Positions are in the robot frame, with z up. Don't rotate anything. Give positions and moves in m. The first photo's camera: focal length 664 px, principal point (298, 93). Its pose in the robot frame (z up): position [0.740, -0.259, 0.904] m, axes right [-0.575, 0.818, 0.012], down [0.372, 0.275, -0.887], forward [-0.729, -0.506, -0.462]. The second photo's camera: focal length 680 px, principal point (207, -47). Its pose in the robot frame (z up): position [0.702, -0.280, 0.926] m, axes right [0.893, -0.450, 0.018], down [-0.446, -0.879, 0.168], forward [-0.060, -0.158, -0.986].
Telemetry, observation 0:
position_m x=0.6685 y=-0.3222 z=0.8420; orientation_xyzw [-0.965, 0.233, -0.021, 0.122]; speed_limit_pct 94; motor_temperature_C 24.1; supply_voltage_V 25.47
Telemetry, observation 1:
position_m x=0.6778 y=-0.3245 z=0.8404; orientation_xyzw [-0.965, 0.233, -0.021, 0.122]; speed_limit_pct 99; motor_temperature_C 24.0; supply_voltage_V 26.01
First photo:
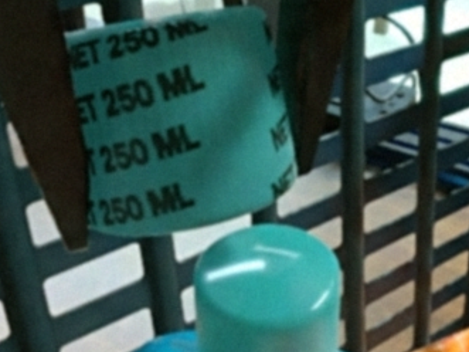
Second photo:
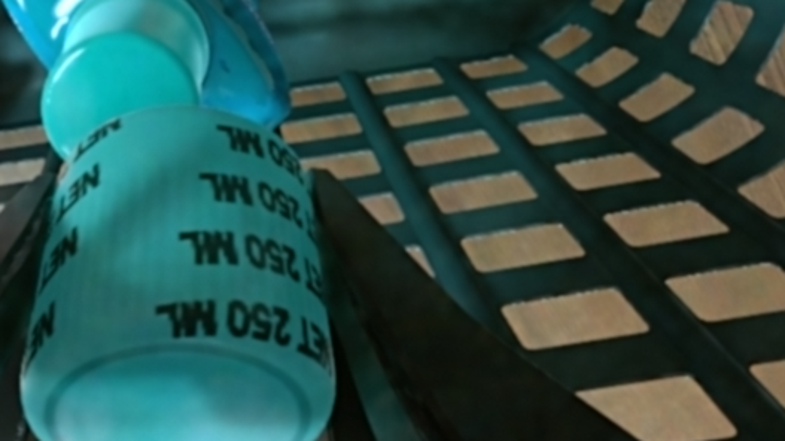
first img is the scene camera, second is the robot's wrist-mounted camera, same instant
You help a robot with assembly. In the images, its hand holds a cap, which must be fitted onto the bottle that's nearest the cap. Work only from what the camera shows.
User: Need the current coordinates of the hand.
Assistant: x=0.6778 y=-0.3245 z=0.8404

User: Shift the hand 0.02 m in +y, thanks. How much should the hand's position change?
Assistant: x=0.0000 y=0.0200 z=0.0000

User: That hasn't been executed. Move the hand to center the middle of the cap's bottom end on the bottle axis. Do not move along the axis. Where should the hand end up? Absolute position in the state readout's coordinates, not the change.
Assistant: x=0.6718 y=-0.3148 z=0.8404
